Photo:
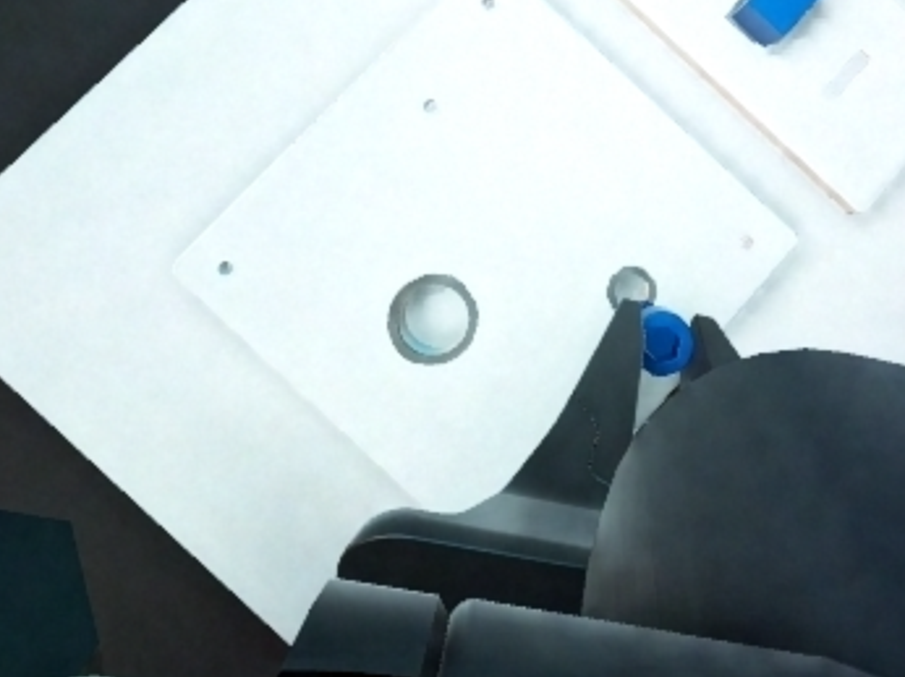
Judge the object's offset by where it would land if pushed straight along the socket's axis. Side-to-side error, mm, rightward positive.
2.4 mm
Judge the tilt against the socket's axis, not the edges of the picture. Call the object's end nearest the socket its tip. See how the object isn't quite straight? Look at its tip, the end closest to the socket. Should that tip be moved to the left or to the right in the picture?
Right
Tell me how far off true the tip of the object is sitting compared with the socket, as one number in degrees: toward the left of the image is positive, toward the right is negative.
3°
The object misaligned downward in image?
Yes
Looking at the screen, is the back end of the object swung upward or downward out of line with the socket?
upward
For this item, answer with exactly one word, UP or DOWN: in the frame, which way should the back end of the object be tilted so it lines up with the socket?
DOWN
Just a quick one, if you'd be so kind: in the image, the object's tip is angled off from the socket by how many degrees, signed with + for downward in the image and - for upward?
+3°
